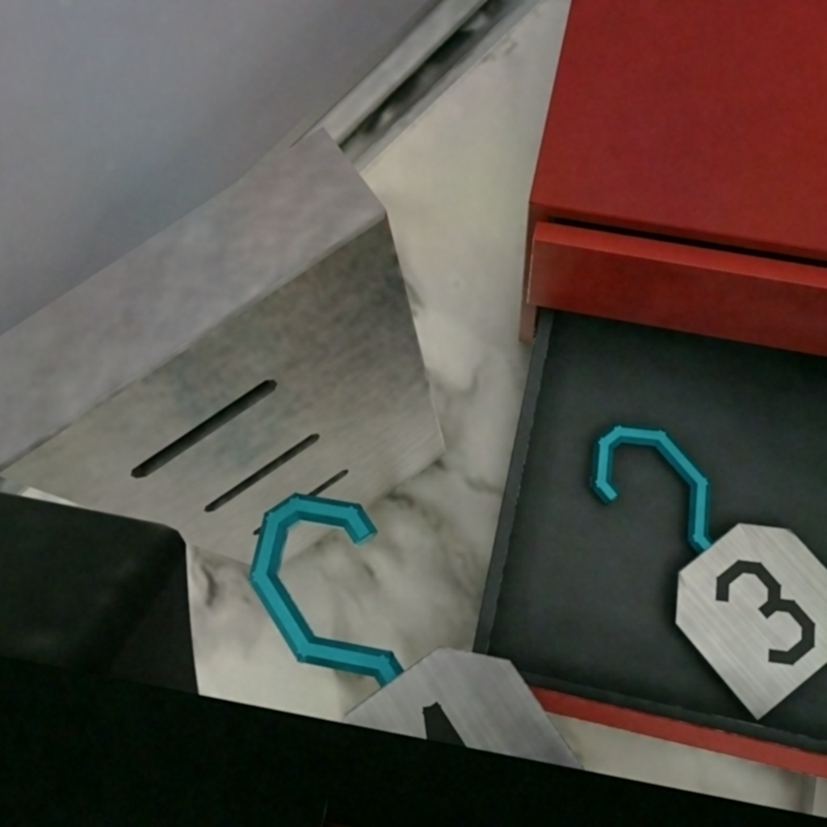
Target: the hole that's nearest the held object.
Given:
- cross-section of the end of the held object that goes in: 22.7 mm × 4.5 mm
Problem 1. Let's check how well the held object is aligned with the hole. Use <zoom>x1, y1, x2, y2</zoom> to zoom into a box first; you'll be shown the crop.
<zoom>120, 210, 620, 710</zoom>
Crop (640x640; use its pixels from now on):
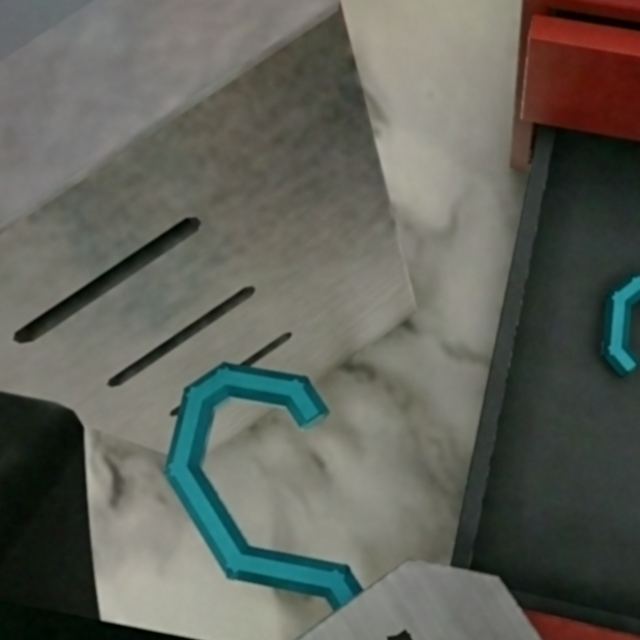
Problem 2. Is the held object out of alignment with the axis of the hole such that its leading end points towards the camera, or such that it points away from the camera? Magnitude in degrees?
Away, 2.7 deg
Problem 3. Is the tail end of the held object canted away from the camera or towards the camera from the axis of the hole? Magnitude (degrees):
Towards, 2.7 deg
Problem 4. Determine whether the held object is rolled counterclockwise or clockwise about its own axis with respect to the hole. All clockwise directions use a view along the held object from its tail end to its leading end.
Clockwise
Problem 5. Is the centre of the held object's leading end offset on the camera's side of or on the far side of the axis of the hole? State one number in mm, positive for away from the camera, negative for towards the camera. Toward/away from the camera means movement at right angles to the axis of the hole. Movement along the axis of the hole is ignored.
+1.6
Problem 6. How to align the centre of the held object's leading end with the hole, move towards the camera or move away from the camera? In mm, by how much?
Towards, 1.6 mm
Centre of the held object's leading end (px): [204, 375]
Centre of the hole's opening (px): [182, 336]
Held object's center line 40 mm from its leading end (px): [370, 634]
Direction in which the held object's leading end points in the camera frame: [-0.56, -0.77, 0.30]
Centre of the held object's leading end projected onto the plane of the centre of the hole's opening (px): [182, 340]
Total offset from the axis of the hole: 1.6 mm
